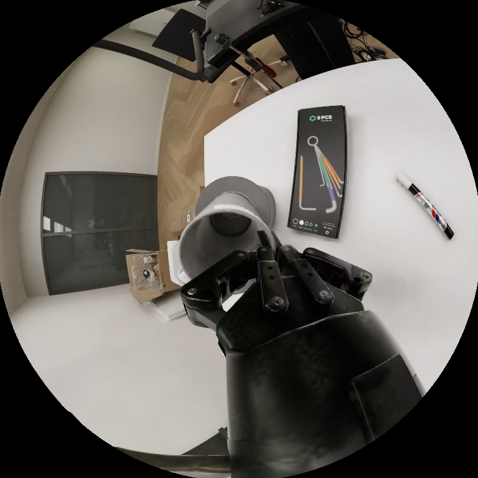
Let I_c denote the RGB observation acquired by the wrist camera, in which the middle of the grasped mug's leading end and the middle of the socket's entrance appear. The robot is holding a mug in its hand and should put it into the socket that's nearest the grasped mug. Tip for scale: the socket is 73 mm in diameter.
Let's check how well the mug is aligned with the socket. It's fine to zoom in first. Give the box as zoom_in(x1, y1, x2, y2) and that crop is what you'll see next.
zoom_in(180, 160, 280, 260)
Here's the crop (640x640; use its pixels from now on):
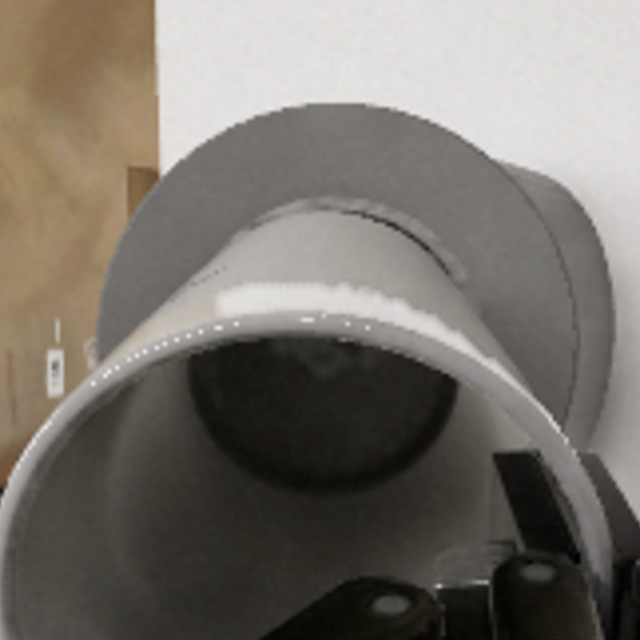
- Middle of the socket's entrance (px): (334, 346)
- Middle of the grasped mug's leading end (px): (324, 355)
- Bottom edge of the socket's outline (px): (335, 481)
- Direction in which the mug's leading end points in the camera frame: [-0.02, -0.41, 0.91]

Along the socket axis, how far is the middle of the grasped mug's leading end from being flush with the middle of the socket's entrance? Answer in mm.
Can't tell exactly when looking along the axis: probably 6 to 36 mm. A side view would settle it.
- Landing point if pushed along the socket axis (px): (331, 346)
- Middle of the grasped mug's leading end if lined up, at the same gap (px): (327, 354)

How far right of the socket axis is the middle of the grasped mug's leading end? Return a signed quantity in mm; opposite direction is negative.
-0.7

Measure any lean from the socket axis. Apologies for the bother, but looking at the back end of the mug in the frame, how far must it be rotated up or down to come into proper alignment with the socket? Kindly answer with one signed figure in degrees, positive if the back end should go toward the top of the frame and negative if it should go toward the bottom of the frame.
+12°

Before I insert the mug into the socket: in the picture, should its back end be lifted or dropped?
Lifted

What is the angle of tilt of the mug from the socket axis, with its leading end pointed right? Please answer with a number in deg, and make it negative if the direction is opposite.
-2

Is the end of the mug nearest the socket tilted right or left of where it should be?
left
